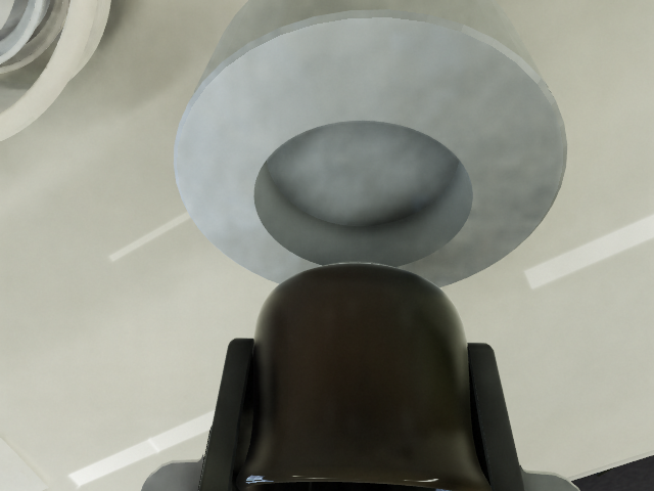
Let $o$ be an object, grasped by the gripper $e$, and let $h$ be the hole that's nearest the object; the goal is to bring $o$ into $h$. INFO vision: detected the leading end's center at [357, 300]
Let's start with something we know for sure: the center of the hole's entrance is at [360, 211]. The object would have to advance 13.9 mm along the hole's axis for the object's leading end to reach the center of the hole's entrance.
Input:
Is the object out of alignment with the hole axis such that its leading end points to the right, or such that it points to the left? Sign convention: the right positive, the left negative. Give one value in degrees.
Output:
-0.8
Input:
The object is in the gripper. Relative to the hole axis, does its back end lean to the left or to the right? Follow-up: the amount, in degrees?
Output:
0.8° right
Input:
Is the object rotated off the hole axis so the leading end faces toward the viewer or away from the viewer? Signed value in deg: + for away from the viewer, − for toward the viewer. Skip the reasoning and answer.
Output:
+1.0
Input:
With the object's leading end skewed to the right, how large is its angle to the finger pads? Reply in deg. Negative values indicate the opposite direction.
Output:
+0.2
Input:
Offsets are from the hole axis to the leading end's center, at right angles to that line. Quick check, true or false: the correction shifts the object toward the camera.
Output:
True
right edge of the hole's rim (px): [470, 211]
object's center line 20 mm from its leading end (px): [357, 368]
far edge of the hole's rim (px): [360, 270]
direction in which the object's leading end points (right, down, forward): [0.04, -0.79, 0.62]
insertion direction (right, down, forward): [0.06, -0.80, 0.60]
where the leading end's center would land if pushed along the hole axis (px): [357, 261]
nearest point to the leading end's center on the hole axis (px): [360, 254]
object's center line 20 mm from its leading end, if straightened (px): [356, 368]
